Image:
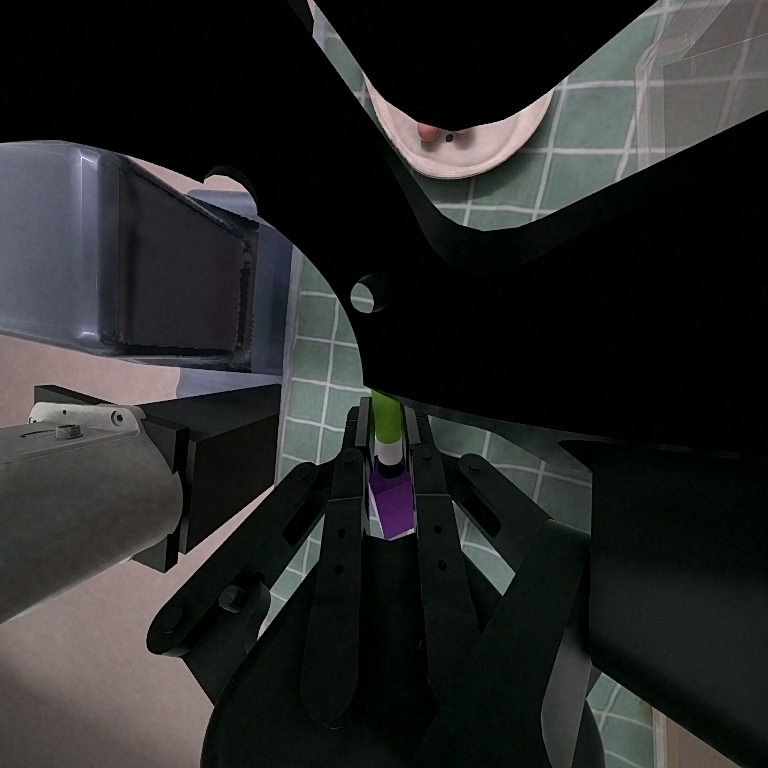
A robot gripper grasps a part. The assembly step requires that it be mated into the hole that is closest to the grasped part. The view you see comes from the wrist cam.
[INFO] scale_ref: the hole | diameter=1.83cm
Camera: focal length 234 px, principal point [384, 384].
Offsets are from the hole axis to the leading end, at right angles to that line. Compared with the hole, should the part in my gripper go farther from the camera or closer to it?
It should go closer to the camera.
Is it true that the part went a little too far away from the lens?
Yes
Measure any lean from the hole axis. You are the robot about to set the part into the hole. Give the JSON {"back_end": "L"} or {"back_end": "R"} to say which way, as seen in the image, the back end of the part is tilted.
{"back_end": "R"}
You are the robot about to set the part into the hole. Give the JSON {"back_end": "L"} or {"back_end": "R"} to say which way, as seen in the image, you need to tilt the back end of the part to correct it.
{"back_end": "L"}
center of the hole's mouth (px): [391, 467]
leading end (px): [390, 456]
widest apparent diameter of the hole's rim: 28 px
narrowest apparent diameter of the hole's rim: 22 px
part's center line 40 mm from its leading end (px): [386, 407]
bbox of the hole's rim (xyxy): [377, 456, 405, 478]
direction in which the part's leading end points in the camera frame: [0.07, 0.88, 0.47]
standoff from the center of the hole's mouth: 3.0 mm
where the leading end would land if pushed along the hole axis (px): [390, 459]
